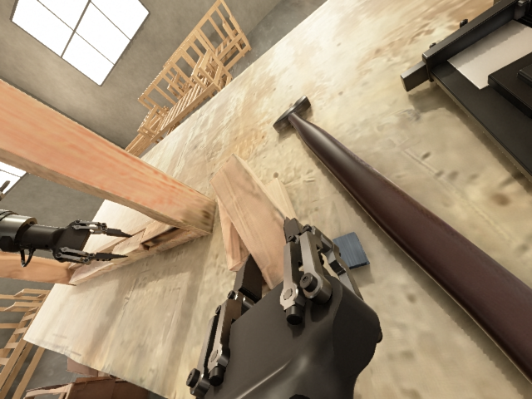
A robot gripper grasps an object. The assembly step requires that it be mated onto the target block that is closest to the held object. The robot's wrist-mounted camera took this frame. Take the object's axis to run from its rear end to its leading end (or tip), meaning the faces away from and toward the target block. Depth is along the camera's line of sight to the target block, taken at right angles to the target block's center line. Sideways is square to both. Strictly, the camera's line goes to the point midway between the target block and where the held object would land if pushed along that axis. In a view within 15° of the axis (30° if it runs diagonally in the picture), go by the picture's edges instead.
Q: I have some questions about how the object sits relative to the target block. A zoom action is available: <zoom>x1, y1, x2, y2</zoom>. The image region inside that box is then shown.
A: <zoom>190, 150, 420, 380</zoom>
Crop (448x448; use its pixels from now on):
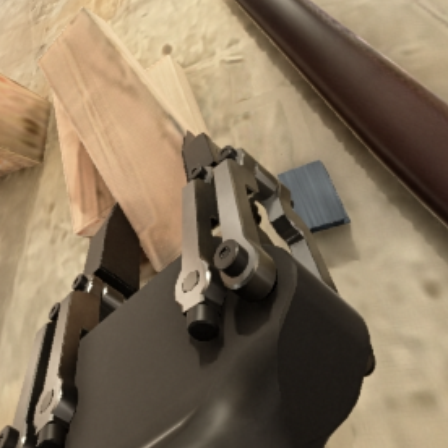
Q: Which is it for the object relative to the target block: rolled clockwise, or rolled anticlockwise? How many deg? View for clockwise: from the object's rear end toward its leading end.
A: 14° anticlockwise
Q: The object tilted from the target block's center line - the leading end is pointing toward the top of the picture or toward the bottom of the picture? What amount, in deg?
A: 9° up
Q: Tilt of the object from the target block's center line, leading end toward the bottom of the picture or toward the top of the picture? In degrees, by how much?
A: 9° up
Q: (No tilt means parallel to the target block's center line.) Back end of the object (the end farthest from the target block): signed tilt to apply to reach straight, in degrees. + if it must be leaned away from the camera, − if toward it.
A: 12°
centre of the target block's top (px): (168,147)
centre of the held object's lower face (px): (135,123)
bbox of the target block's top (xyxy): [123, 53, 242, 282]
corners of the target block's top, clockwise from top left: (123,84), (168,53), (242,251), (167,282)
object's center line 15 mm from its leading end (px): (121,118)
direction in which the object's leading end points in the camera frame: [0.52, 0.24, 0.82]
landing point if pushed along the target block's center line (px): (167,144)
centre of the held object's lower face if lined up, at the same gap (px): (136,126)
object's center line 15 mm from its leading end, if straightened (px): (120,113)
